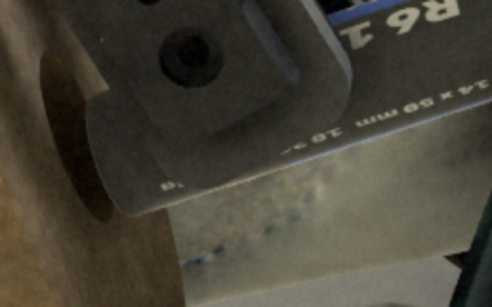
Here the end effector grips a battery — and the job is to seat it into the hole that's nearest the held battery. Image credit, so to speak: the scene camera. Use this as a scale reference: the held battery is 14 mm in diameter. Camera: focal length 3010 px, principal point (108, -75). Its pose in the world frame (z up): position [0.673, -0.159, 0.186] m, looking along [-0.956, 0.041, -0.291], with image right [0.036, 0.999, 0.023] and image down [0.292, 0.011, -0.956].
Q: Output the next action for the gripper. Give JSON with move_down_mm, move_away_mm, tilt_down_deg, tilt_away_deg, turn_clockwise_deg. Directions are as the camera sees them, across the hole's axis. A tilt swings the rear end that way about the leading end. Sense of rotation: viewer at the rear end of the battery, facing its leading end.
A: {"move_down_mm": -3.2, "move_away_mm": 1.6, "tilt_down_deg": -1, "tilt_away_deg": 1, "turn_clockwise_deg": 0}

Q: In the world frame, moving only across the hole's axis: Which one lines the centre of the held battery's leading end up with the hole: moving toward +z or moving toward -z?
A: +z

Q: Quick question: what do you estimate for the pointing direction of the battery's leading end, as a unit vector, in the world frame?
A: [-0.16, -0.90, -0.40]

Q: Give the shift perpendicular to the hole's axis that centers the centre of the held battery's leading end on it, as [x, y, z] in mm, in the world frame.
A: [-2.6, -0.7, 2.4]

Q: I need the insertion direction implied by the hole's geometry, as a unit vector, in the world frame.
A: [-0.14, -0.90, -0.41]

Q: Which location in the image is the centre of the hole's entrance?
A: (77, 136)

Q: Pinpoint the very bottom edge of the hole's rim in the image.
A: (107, 222)

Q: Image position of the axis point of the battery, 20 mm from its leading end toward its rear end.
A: (272, 102)

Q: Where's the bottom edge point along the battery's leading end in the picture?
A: (121, 221)

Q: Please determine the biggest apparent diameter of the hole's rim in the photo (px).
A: 182

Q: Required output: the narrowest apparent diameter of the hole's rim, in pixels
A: 45

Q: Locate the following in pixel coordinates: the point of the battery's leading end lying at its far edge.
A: (116, 153)

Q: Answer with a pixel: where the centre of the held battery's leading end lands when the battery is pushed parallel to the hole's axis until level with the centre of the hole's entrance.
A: (83, 165)

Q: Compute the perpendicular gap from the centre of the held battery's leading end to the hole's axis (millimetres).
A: 4

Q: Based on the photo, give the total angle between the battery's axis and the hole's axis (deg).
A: 2
